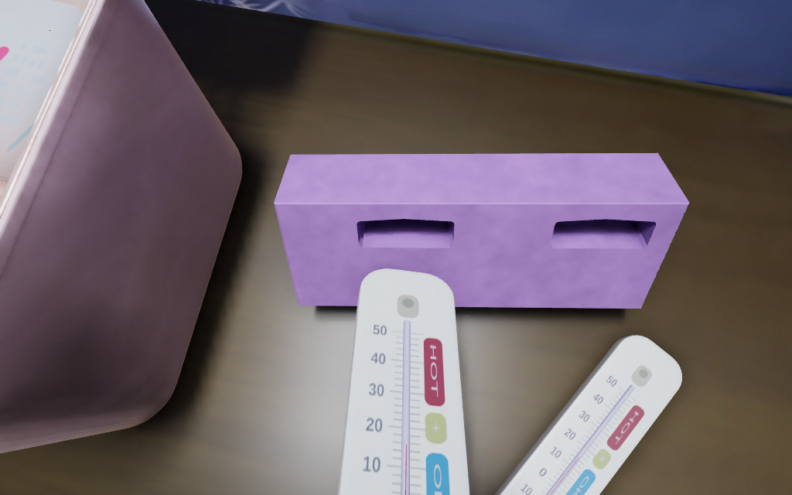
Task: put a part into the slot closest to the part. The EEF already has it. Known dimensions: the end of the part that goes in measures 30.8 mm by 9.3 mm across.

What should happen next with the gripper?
Roll the part 10° counterclockwise, as seen from its rear end. Then push it straight in.

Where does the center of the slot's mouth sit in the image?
(405, 233)

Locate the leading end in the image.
(406, 278)

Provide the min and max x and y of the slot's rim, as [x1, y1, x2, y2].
[357, 218, 454, 247]

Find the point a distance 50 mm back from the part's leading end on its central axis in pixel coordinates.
(404, 413)

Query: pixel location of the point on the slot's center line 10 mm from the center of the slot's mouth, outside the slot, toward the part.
(404, 252)

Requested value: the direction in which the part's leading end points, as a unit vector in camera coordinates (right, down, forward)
[0.02, -0.68, 0.73]

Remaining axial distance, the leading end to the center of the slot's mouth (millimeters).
22.5 mm

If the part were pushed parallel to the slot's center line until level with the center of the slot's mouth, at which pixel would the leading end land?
(407, 234)
